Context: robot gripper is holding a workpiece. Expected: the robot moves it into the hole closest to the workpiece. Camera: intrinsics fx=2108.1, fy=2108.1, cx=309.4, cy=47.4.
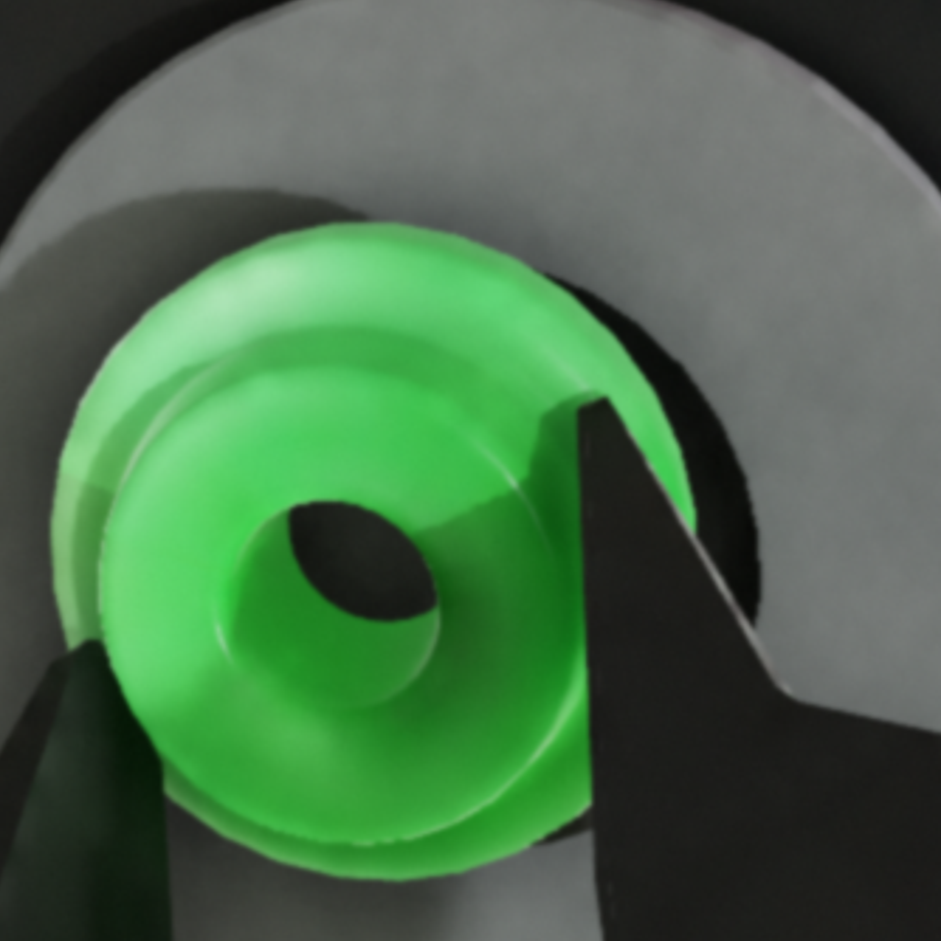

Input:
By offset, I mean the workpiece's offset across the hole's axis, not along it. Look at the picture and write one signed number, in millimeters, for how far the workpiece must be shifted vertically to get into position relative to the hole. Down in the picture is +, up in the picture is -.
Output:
+4.7 mm
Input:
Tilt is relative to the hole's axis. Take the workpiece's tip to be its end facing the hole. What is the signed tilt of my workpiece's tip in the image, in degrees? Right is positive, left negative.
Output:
-4.0°
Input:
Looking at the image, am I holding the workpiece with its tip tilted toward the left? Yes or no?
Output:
Yes
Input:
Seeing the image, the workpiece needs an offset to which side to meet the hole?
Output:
The right
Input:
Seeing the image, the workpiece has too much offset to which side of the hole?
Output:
The left
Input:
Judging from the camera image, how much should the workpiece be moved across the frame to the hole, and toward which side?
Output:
1.0 mm toward the right
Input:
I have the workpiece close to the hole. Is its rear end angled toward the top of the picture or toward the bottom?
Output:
Bottom
